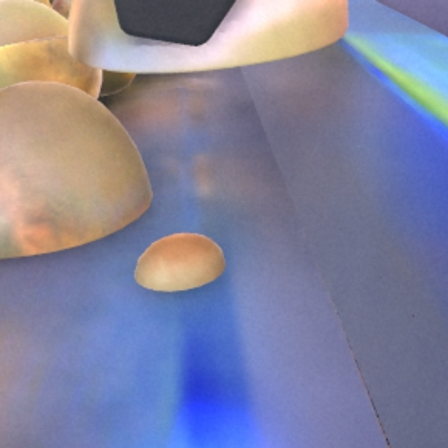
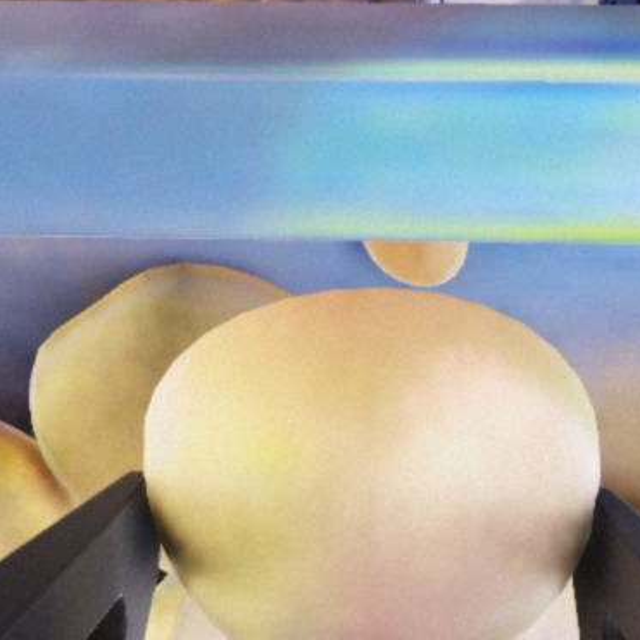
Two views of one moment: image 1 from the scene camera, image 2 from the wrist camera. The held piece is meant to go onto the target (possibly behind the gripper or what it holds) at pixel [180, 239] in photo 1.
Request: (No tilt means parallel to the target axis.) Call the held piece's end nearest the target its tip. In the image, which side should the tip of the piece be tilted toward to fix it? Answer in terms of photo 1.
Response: Left
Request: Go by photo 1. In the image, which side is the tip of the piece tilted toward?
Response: Right
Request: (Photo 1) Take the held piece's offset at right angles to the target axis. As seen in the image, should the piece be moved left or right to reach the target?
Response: Left
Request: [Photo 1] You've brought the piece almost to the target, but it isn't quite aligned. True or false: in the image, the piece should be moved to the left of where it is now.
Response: True
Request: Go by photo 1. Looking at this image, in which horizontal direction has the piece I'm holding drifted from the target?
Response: To the right.
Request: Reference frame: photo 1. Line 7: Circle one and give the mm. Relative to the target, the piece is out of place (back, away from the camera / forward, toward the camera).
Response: Back, away from the camera, 5.7 mm
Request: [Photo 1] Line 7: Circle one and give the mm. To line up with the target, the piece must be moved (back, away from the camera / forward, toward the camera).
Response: Forward, toward the camera, 5.7 mm
